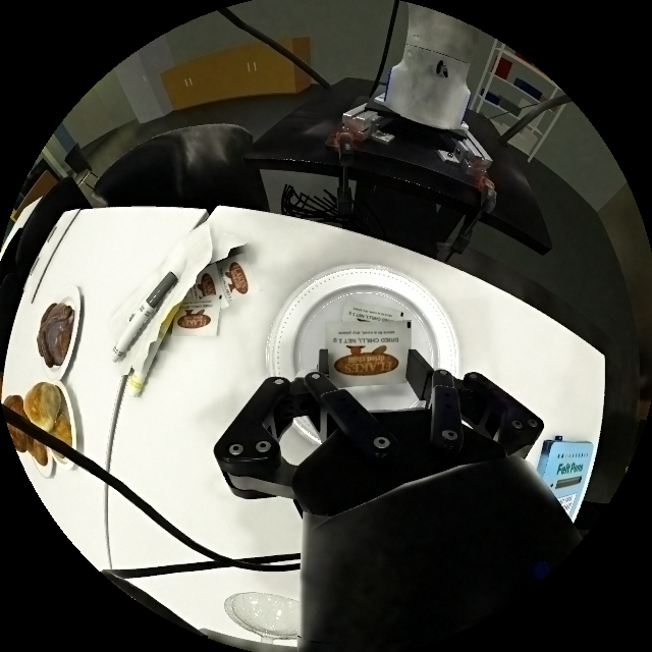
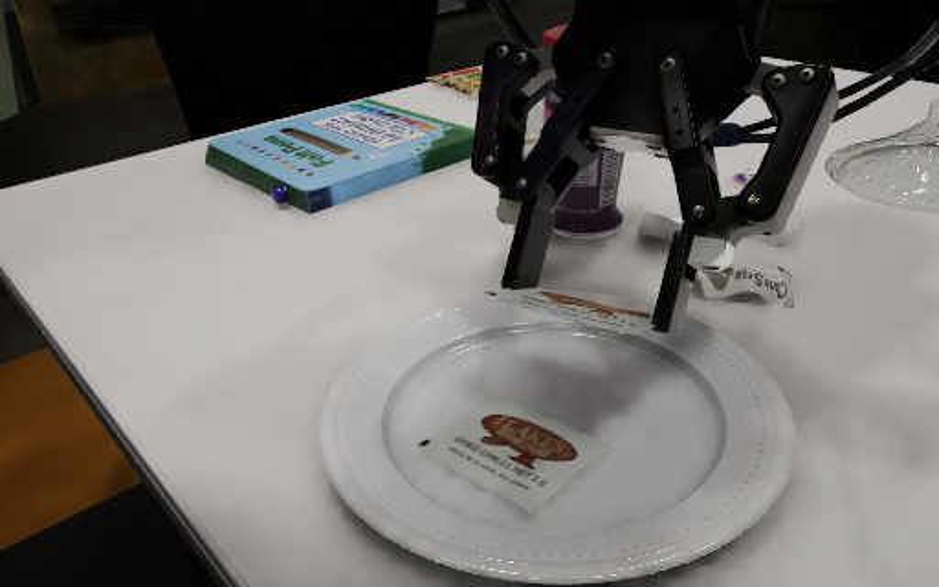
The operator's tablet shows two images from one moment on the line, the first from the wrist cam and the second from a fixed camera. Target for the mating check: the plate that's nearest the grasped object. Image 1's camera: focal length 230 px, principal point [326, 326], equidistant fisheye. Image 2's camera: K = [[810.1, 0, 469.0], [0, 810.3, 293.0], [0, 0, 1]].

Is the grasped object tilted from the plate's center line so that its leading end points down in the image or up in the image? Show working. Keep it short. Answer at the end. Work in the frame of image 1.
Leading end at [368, 354]
10 mm back along its center line: [371, 356]
If it were straight, that would be at [371, 351]
The difference has a component of 5.0 px down in the image
At about 1.45 px/mm, that's 5.0 / 1.45 = 3.4 mm
Its rear end leans asin(3.4 / 10) = 20° that way, so its leading end points up in the image
Final answer: Up

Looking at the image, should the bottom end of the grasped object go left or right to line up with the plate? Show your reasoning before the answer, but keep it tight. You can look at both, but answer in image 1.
Leading end at [368, 354], plate at [371, 353]
Gap along the axis ≈ 40.1 mm
Pushed straight in, it lands at [360, 362]
Its miss has a component of 11.1 px left
Scale that way ≈ 1.1 px/mm
Offset = 11.1 / 1.1 = 10.1 mm
Final answer: Right

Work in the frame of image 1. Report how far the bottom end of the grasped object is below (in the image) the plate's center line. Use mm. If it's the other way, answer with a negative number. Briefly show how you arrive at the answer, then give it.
Leading end at [368, 354], plate at [371, 353]
Gap along the axis ≈ 40.1 mm
Pushed straight in, it lands at [360, 362]
Its miss has a component of 8.4 px down in the image
Scale that way ≈ 1.1 px/mm
Offset = 8.4 / 1.1 = 7.6 mm
Final answer: +7.6
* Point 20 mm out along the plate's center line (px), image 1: [375, 349]
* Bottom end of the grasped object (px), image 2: [581, 311]
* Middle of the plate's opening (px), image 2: [550, 398]
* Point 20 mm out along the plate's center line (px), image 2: [550, 357]
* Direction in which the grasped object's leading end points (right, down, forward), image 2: [-0.13, 0.97, 0.19]
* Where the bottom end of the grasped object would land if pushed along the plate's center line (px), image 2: [580, 395]

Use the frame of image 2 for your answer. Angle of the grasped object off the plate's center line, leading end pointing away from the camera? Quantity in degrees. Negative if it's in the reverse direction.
-19

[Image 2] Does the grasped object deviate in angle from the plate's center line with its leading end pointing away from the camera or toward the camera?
Toward
